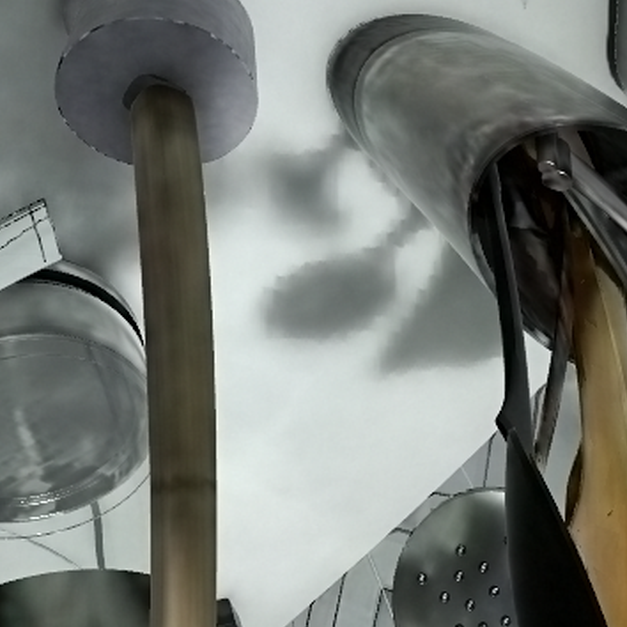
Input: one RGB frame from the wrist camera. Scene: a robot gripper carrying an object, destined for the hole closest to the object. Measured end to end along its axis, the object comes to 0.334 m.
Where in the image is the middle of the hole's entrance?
(155, 99)
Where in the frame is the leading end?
(161, 99)
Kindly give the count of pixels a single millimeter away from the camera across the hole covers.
2.2
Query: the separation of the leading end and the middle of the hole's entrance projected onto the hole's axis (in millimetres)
3.3 mm
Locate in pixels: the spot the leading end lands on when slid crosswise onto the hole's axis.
(154, 104)
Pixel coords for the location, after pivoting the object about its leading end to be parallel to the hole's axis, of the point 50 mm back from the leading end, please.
(149, 187)
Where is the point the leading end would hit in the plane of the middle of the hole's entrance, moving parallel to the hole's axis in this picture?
(162, 95)
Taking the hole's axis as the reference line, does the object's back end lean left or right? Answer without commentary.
Right
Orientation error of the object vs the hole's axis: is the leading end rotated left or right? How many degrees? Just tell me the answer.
Left, 8°
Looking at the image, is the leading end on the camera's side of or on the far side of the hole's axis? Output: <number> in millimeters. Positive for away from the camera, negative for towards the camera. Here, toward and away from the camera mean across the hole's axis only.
-2.4
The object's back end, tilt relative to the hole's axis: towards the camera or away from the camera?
Away
